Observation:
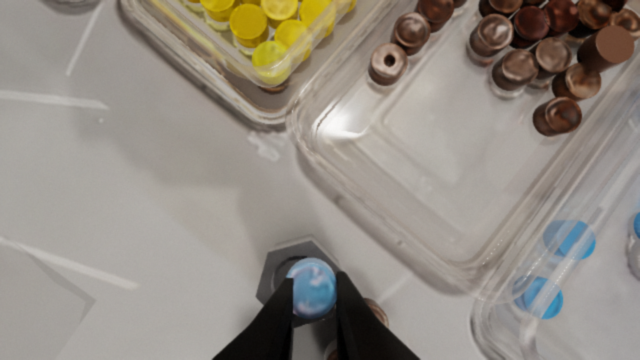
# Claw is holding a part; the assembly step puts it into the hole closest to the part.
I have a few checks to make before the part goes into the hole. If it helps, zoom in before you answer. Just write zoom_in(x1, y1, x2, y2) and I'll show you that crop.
zoom_in(260, 200, 400, 340)
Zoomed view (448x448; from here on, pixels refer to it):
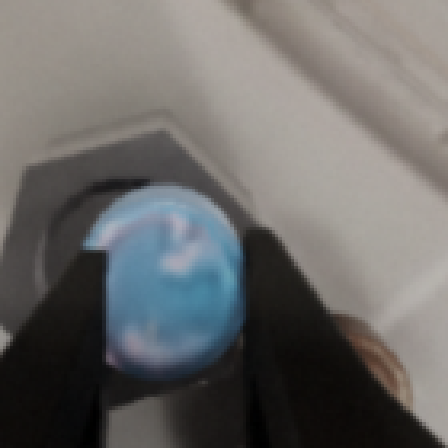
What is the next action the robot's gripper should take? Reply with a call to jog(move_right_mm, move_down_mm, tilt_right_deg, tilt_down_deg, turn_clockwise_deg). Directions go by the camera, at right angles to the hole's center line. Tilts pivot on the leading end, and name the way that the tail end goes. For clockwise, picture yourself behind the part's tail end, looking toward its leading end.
jog(-4.6, 2.1, 1, 0, 0)
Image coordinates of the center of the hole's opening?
(126, 270)
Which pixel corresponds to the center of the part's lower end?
(163, 263)
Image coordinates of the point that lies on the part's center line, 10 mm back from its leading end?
(161, 285)
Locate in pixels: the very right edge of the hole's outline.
(218, 270)
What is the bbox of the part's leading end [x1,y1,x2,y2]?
[84, 183, 241, 344]
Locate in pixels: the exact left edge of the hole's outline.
(34, 271)
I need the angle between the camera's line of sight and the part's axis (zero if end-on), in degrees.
13°
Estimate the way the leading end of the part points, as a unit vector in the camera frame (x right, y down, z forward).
[-0.01, 0.10, 1.00]
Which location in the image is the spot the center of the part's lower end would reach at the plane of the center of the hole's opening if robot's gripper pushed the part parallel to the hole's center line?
(163, 253)
